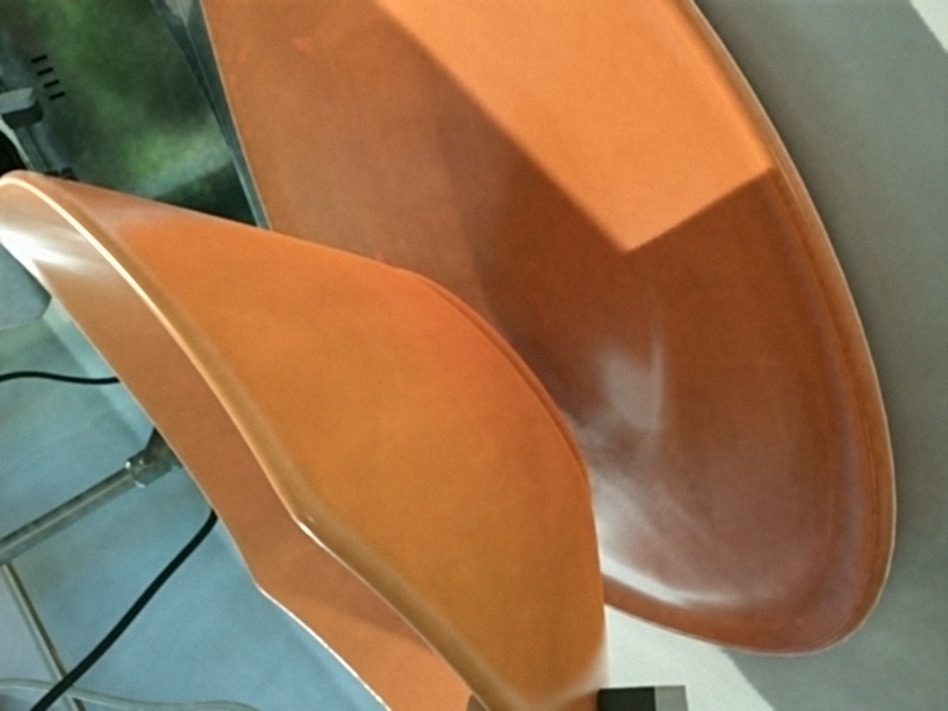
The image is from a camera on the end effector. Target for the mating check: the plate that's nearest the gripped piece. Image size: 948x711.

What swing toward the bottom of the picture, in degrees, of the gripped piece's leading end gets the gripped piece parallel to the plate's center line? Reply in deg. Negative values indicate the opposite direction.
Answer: +5
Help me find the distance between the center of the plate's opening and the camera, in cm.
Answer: 22.6 cm
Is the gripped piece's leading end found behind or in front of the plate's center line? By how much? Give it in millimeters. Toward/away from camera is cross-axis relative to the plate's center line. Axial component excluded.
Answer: 6.7 mm in front
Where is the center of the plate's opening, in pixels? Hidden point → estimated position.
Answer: (445, 282)
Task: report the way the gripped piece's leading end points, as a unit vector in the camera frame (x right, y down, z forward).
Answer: [0.71, -0.58, 0.39]
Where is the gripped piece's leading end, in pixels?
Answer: (470, 402)
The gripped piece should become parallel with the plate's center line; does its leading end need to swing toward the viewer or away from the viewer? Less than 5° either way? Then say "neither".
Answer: neither
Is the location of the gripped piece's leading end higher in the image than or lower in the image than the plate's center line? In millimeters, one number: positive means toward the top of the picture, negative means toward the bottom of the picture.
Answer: -30.4
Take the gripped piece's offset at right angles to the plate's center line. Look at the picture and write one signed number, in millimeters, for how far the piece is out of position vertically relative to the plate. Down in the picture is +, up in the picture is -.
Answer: +30.4 mm
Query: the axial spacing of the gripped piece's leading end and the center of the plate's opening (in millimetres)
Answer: 16.8
